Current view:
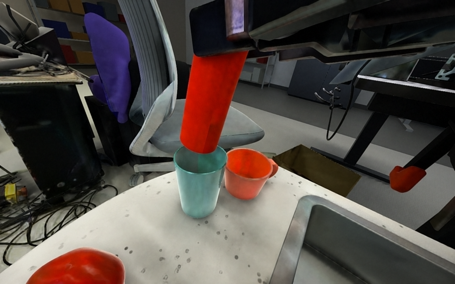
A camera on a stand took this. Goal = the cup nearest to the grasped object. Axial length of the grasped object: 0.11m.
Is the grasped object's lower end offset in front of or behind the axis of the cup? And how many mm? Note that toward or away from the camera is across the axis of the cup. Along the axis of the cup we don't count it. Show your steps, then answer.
Leading end at (198, 141), cup at (201, 155)
Gap along the axis ≈ 9.9 mm
Pushed straight in, it lands at (198, 150)
Its miss has a component of 4.9 px away from the viewer
Scale that way ≈ 0.64 px/mm
Offset = 4.9 / 0.64 = 7.7 mm
Answer: behind, 7.7 mm
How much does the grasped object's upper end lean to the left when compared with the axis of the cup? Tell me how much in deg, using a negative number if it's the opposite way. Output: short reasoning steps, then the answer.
Leading end at (198, 141)
50 mm back along its center line: (217, 89)
If it were straight, that would be at (200, 84)
The difference has a component of 17.1 px to the right
At about 1.36 px/mm, that's 17.1 / 1.36 = 12.6 mm
Its upper end leans asin(12.6 / 50) = 15° that way, so its leading end points to the left
Answer: -15
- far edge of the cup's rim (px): (201, 142)
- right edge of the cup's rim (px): (226, 156)
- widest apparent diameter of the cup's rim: 52 px
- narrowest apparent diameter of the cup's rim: 31 px
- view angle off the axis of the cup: 53 deg
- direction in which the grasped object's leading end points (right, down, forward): [-0.37, 0.79, 0.50]
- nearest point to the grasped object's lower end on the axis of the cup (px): (202, 146)
